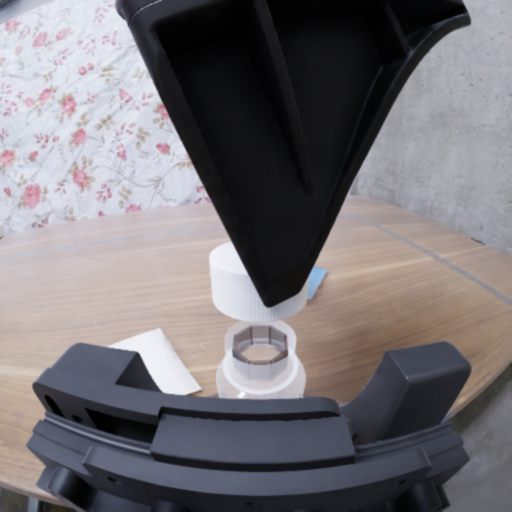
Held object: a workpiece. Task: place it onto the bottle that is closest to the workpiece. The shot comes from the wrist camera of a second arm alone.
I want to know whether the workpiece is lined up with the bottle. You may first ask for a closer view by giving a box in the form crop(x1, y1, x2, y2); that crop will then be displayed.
crop(210, 240, 340, 370)
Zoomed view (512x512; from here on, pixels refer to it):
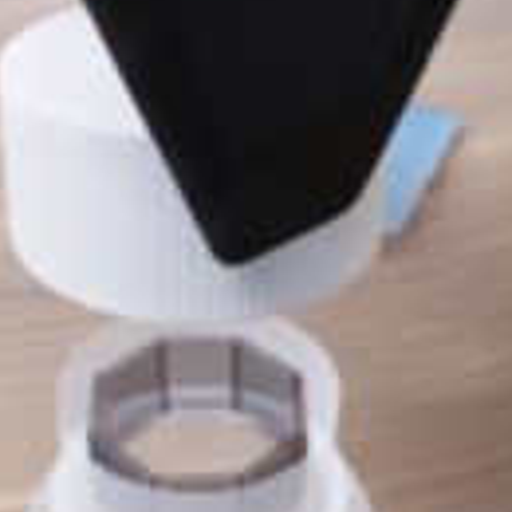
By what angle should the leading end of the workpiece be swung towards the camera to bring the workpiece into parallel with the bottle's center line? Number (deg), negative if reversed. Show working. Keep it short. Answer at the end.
Leading end at (196, 217)
10 mm back along its center line: (196, 126)
If it were straight, that would be at (195, 129)
The difference has a component of 2.7 px away from the camera
At about 4.88 px/mm, that's 2.7 / 4.88 = 0.6 mm
Its upper end leans asin(0.6 / 10) = 3° that way, so its leading end points towards the camera
So: -3
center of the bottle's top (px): (197, 403)
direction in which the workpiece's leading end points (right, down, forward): [0.01, 0.93, 0.36]
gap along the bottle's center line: 25.4 mm
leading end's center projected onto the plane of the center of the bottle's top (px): (199, 403)
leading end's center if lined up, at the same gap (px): (195, 217)
